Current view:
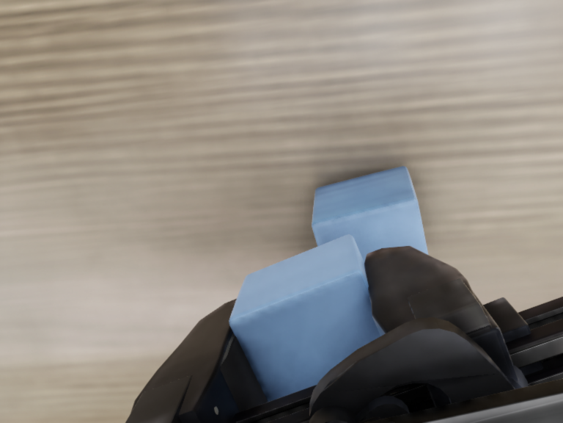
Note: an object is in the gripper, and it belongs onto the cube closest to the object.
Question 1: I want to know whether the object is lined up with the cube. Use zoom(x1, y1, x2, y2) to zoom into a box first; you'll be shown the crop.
zoom(150, 93, 480, 423)
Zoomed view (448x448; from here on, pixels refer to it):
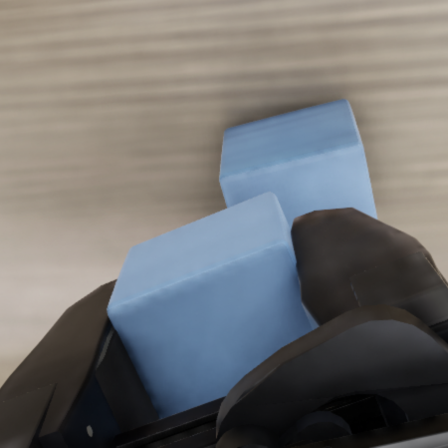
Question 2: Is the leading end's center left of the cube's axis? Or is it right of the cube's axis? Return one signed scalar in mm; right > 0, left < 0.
-15.3
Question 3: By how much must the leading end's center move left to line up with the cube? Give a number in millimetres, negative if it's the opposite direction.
-15.3
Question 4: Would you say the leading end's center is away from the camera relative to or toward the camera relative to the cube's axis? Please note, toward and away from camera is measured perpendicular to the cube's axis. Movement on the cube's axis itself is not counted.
Away
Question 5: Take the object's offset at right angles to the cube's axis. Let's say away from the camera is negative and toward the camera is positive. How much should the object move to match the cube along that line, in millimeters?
+2.0 mm
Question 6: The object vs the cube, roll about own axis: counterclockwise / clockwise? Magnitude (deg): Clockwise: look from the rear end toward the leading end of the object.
9 deg counterclockwise
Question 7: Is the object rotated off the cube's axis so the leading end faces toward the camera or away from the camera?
Away
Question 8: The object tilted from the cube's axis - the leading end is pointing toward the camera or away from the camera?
Away
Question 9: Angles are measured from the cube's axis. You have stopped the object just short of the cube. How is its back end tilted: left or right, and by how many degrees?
Right, 2°
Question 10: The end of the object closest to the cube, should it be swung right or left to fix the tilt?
It should be swung right.
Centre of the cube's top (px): (304, 223)
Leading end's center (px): (229, 286)
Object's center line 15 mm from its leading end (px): (228, 321)
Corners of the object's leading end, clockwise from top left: (125, 248), (272, 187), (332, 323), (188, 377)
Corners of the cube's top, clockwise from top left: (216, 176), (363, 143), (388, 267), (251, 294)
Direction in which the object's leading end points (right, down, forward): [0.07, -0.23, 0.97]
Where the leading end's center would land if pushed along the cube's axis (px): (230, 234)
